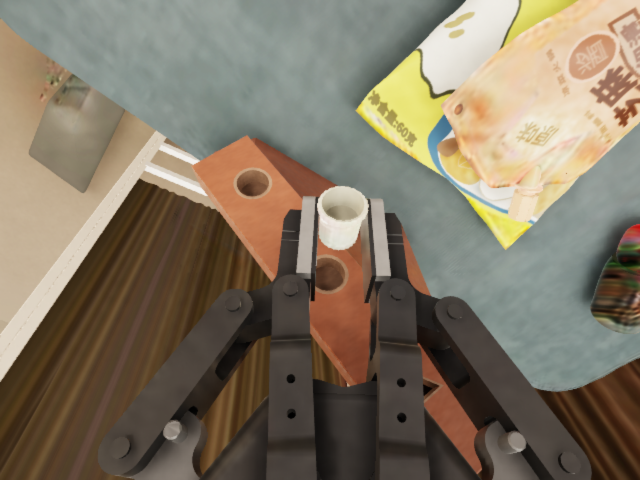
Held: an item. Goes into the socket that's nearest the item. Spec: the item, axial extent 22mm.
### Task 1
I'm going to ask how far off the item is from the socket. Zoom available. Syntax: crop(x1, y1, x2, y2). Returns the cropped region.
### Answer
crop(270, 170, 400, 300)
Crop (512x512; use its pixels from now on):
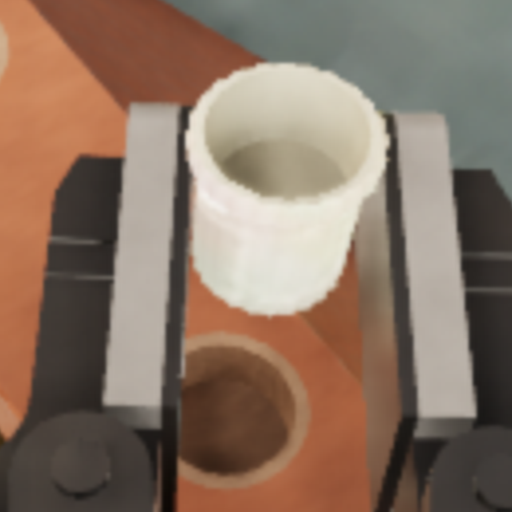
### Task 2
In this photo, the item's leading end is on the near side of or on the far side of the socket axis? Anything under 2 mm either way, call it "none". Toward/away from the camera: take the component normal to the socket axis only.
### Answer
Far side
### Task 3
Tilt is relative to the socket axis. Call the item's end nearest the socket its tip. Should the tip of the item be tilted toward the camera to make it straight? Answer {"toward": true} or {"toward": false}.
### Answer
{"toward": false}
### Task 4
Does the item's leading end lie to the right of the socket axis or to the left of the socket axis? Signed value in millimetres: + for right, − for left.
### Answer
3.0
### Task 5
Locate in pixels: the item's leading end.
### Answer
[266, 261]
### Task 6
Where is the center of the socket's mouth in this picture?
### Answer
[224, 408]
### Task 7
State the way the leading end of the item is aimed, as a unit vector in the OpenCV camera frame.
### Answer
[-0.03, 0.58, 0.82]
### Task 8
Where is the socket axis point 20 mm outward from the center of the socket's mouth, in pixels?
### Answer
[230, 347]
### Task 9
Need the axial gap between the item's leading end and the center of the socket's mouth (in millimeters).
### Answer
34.9 mm
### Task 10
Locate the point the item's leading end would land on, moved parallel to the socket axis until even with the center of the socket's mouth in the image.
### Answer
[250, 381]
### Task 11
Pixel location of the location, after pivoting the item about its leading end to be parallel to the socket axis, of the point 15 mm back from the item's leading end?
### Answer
[275, 195]
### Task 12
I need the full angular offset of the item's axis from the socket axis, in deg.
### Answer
9 degrees
